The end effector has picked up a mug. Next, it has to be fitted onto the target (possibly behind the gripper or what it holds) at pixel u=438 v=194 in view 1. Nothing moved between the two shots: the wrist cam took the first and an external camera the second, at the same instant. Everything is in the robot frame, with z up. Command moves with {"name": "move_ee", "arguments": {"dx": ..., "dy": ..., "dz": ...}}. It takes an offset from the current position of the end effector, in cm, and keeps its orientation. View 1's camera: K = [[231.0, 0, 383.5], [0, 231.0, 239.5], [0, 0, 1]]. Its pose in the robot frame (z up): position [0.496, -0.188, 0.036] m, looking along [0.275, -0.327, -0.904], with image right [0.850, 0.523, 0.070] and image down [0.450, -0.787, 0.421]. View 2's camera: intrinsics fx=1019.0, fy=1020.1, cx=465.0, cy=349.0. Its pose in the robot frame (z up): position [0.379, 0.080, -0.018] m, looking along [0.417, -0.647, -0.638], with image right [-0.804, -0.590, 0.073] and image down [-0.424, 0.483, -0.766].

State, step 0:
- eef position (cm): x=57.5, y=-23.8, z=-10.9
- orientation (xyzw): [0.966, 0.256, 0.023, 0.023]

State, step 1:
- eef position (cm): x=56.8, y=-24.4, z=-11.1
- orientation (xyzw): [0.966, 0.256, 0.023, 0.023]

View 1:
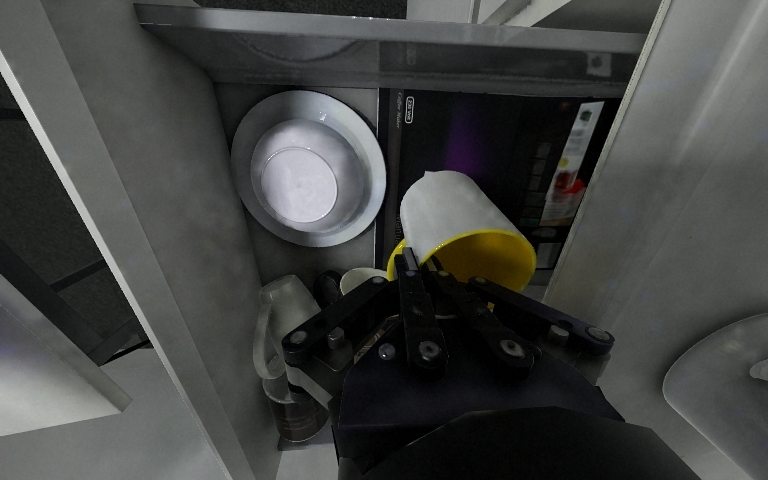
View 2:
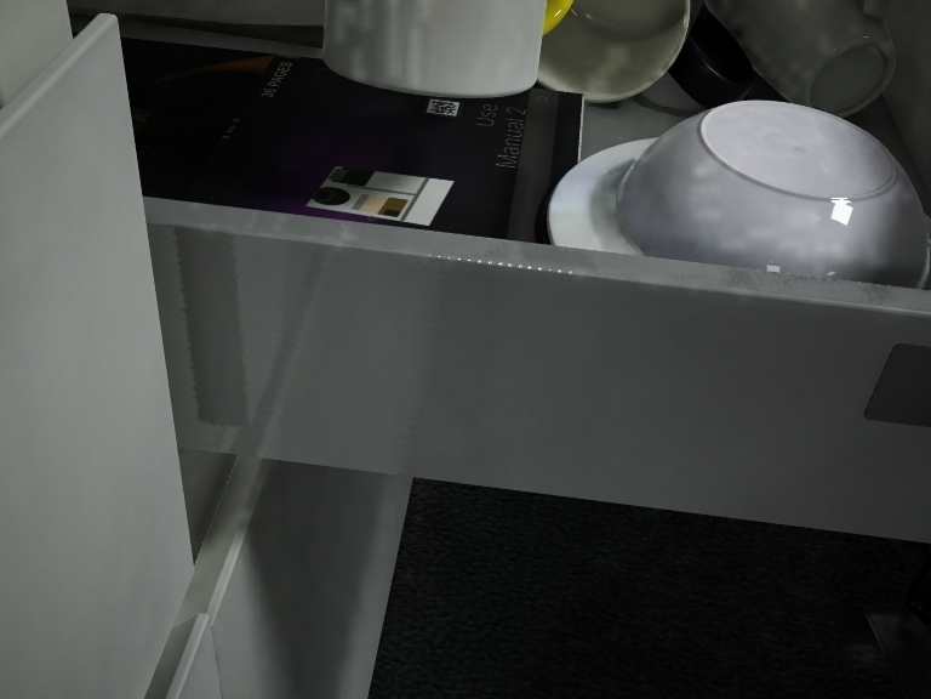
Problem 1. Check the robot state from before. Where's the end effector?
x=56.8, y=-24.4, z=-11.1

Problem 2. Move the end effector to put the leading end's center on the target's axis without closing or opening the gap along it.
{"name": "move_ee", "arguments": {"dx": 1.0, "dy": 0.9, "dz": 0.0}}
